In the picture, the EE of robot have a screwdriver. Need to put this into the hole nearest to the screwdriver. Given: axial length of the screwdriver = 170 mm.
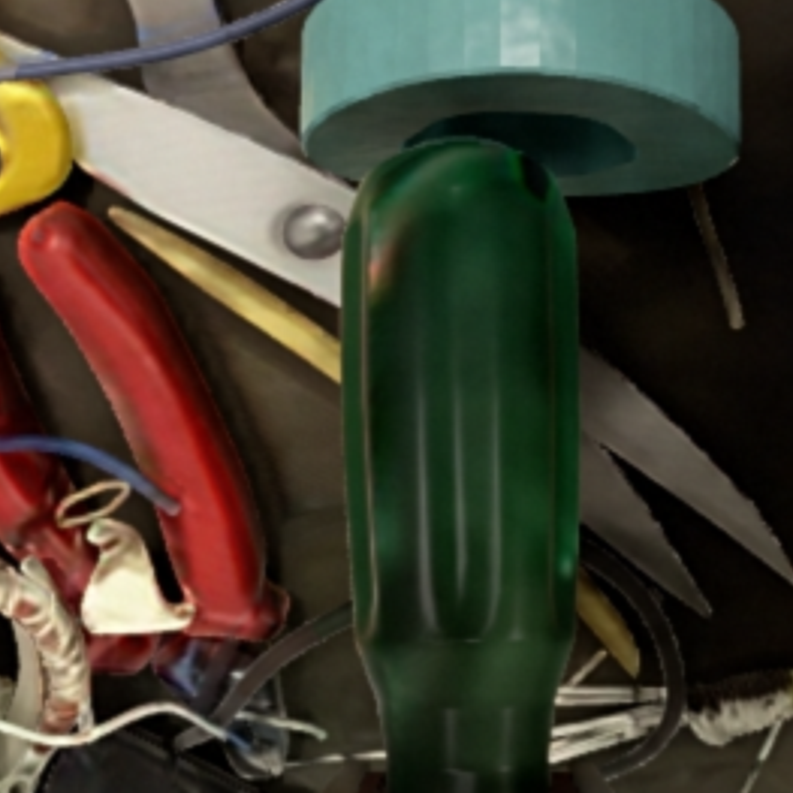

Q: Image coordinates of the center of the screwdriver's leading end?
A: [459, 161]
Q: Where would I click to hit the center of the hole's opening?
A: [520, 148]
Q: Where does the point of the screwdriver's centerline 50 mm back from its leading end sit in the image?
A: [463, 523]
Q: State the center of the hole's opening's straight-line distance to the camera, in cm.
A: 11.8 cm
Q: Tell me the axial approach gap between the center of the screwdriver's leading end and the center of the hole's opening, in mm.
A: 5.3 mm
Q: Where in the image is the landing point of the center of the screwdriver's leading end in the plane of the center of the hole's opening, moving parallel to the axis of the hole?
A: [459, 126]
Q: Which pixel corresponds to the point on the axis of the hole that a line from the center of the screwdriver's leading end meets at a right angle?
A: [520, 180]
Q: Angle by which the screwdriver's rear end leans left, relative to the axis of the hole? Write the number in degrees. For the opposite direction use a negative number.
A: -1
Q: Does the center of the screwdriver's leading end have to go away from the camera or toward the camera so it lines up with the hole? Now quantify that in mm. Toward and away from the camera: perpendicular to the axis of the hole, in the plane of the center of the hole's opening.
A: Away, 9.6 mm
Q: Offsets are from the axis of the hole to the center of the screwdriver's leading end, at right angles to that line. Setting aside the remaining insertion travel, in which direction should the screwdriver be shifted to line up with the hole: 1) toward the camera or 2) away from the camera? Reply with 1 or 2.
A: 2
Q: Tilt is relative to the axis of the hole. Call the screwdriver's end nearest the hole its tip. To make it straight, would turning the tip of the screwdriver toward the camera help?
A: Yes
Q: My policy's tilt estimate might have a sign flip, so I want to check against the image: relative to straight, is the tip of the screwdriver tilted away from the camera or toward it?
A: The tip is tilted away from the camera.
